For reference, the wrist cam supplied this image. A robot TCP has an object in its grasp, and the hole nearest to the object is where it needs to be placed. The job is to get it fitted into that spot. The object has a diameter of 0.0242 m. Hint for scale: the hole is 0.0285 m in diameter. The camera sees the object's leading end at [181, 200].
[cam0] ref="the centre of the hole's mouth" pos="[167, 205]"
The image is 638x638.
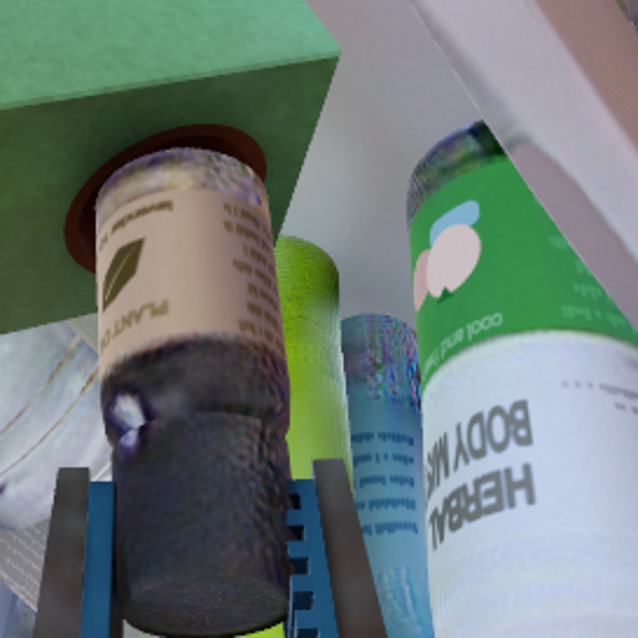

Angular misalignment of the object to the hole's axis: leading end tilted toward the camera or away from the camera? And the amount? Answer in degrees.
Away, 8 deg
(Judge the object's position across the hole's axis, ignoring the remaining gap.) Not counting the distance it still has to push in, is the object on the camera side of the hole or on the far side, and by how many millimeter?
On the camera side, 8.2 mm.
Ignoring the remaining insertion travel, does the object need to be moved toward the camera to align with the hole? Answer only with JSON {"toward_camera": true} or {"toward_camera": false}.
{"toward_camera": false}
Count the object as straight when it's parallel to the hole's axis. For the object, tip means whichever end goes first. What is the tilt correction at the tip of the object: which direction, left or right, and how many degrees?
Left, 18°
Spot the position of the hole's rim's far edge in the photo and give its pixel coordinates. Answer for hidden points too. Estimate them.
[192, 251]
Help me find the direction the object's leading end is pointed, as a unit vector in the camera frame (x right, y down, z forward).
[-0.04, -0.77, 0.64]
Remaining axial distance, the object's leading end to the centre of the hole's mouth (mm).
6.4 mm
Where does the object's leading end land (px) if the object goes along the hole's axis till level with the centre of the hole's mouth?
[164, 169]
